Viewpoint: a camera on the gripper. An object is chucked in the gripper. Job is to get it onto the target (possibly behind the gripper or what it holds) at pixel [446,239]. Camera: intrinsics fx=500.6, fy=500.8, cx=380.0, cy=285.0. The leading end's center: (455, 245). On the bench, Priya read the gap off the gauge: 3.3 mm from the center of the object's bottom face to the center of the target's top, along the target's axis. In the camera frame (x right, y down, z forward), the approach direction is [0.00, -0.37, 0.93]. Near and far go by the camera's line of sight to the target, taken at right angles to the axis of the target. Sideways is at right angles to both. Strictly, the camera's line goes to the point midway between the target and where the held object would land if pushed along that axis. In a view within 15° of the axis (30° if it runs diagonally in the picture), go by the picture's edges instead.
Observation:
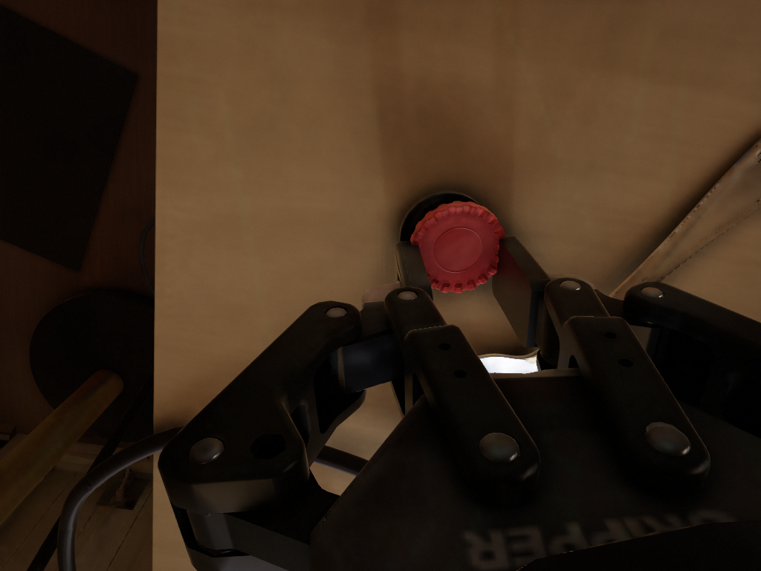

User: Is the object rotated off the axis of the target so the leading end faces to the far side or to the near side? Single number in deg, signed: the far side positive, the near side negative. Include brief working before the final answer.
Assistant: If it were straight, the object would be seen about 19° from end-on
It's seen about 28° from end-on
Its rear end leans 28 - 19 = 9° to the far side, so its leading end points to the near side
Answer: -9
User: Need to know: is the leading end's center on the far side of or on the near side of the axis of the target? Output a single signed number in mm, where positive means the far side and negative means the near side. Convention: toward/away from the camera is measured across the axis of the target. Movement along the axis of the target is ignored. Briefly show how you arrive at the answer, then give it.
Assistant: Leading end at (455, 245), target at (446, 239)
Gap along the axis ≈ 3.3 mm
Pushed straight on, it lands at (454, 242)
Its miss has a component of 5.7 px to the far side
Scale that way ≈ 2.77 px/mm
Offset = 5.7 / 2.77 = 2.1 mm
Answer: 2.1
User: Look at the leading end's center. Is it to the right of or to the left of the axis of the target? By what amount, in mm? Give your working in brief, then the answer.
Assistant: Leading end at (455, 245), target at (446, 239)
Gap along the axis ≈ 3.3 mm
Pushed straight on, it lands at (454, 242)
Its miss has a component of 6.2 px right
Scale that way ≈ 2.95 px/mm
Offset = 6.2 / 2.95 = 2.1 mm
Answer: right, 2.1 mm
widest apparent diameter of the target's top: 94 px
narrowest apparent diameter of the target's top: 88 px
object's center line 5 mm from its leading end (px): (459, 251)
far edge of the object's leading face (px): (472, 281)
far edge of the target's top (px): (464, 279)
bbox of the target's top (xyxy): [400, 193, 492, 283]
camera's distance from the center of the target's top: 17.4 cm
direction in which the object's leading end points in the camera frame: [-0.08, -0.49, 0.87]
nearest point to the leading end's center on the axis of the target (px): (447, 242)
